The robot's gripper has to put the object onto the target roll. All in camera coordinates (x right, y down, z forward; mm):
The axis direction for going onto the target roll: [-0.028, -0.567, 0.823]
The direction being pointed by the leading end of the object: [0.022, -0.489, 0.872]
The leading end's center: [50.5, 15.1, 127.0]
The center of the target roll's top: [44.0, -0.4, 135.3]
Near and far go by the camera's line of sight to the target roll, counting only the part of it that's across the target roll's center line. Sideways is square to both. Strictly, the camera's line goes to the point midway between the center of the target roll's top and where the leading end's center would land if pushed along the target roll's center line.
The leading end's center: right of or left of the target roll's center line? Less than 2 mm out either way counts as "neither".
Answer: neither

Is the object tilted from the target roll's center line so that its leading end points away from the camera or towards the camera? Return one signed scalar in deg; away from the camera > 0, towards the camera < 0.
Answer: 6

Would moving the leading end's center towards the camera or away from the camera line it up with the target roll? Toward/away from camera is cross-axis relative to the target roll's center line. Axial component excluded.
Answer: towards
